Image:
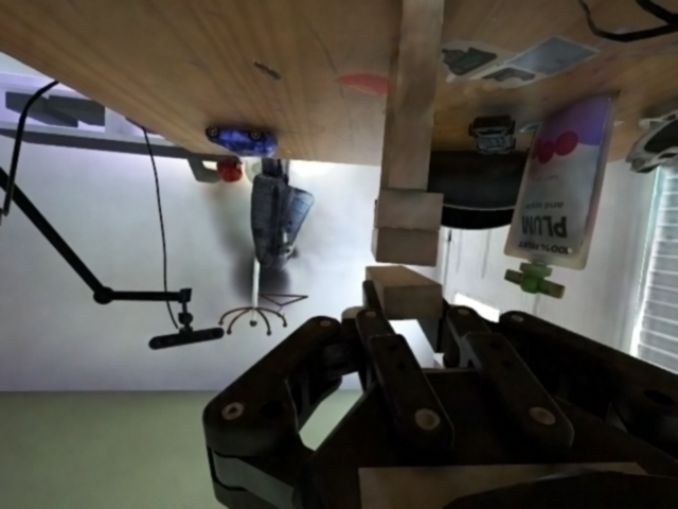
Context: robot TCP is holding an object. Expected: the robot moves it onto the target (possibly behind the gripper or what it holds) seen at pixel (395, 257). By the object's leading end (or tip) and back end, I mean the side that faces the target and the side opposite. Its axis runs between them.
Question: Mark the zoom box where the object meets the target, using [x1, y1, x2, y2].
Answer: [330, 210, 470, 350]
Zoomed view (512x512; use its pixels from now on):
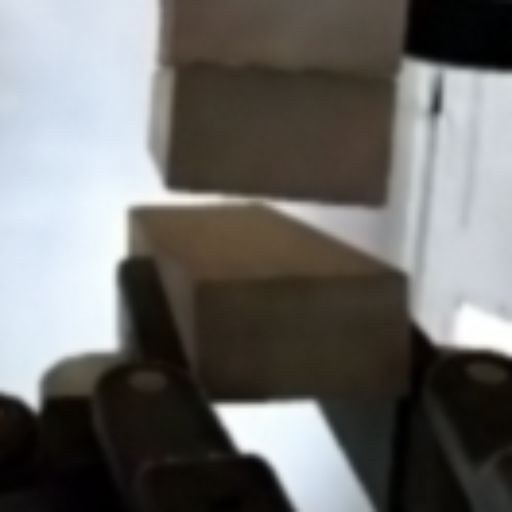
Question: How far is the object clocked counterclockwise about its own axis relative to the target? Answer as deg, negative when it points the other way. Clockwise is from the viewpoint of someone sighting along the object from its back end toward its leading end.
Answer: -5
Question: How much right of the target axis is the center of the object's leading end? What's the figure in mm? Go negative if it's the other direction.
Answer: 0.4
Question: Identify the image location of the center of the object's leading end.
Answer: (236, 231)
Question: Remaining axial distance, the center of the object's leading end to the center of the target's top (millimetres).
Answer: 8.5 mm
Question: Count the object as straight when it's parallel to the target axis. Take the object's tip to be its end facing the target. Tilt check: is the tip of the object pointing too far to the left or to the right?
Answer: left
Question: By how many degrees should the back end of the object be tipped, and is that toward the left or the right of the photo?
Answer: 6°, toward the left.
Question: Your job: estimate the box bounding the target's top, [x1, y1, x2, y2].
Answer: [144, 150, 392, 212]
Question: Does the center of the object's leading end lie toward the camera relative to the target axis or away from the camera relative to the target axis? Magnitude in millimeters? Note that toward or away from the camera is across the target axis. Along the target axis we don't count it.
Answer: Can't tell exactly from this view: probably between 5.0 mm toward and 25.0 mm away. I'd look again from closer, or from another side.
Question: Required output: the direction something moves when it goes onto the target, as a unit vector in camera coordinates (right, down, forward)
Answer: [0.07, -0.99, -0.08]
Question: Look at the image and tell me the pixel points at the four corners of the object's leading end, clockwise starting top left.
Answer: (126, 205), (263, 201), (411, 272), (193, 280)
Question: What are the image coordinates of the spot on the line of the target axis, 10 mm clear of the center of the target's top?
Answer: (233, 242)
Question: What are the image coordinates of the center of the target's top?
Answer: (239, 173)
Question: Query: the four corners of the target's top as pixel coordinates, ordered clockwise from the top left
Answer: (144, 150), (288, 161), (392, 212), (160, 193)
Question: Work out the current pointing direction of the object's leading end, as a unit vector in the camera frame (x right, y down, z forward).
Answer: [-0.03, -1.00, -0.07]
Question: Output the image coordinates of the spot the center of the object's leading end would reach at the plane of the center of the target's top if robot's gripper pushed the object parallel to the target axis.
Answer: (241, 173)
